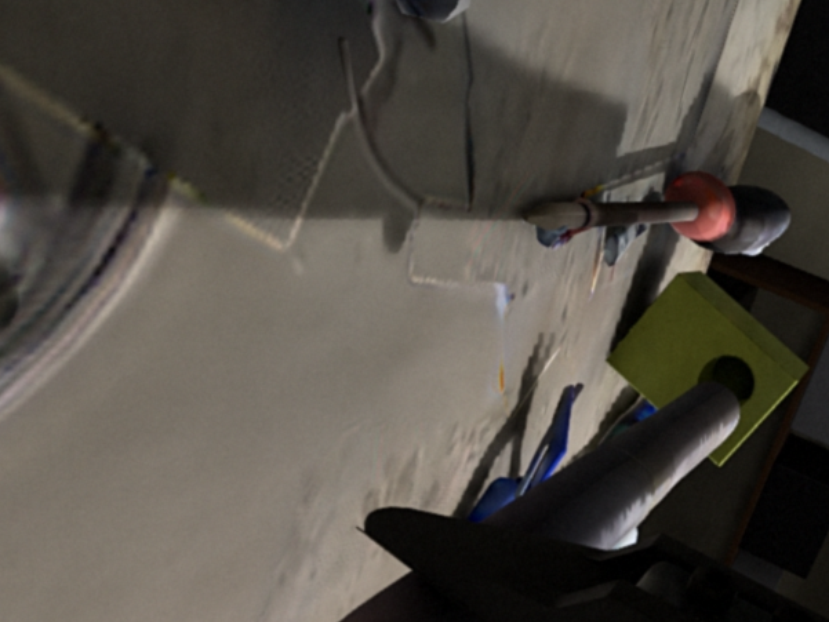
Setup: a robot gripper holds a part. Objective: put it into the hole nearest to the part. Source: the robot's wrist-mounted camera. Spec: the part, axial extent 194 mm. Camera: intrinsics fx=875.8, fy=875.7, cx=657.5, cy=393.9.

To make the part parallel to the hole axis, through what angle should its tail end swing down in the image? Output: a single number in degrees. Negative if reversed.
-1

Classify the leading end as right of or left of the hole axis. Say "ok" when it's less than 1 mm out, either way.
Right

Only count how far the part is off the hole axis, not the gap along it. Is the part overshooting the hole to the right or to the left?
right

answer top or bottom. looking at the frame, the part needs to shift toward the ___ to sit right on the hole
top

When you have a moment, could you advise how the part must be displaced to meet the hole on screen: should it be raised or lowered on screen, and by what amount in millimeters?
Raised, 1 mm

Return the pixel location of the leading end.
[709, 411]

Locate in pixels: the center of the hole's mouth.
[725, 383]

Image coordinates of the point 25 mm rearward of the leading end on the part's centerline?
[688, 428]

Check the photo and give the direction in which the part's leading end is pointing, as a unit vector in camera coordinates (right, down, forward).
[0.28, -0.17, 0.95]

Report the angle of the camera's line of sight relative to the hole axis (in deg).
14

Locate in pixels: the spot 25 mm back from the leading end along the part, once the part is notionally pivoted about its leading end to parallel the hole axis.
[689, 427]
